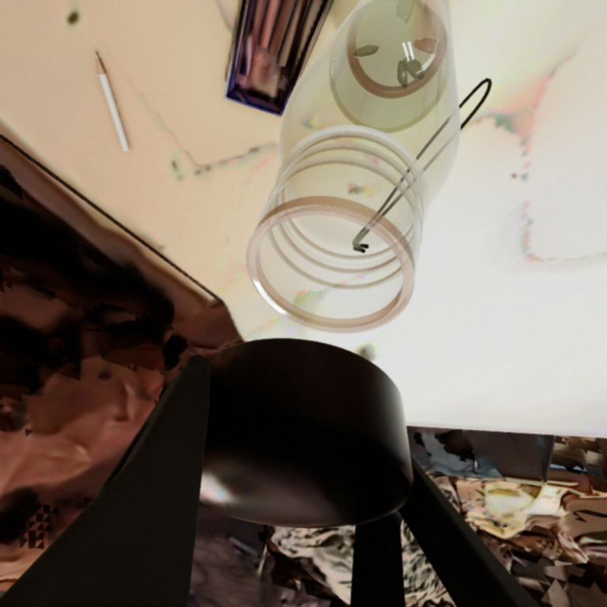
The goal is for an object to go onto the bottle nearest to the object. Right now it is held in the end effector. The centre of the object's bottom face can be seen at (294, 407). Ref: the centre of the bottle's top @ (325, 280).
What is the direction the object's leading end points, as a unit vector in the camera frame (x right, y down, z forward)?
[0.07, -0.68, 0.73]

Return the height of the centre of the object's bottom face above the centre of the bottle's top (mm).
29.9 mm

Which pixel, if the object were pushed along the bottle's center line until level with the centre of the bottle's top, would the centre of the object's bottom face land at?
(319, 319)

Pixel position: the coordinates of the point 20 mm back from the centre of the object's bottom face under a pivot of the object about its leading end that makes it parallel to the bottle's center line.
(270, 489)

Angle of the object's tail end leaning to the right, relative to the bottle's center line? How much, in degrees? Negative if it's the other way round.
9

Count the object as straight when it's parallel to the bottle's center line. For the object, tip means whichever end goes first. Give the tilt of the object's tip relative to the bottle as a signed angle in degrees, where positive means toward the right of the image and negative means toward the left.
-9°

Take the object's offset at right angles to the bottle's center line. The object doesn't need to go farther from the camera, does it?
No, it doesn't.

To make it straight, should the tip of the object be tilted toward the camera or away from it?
The tip should be tilted 6° toward the camera.

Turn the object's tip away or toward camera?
toward
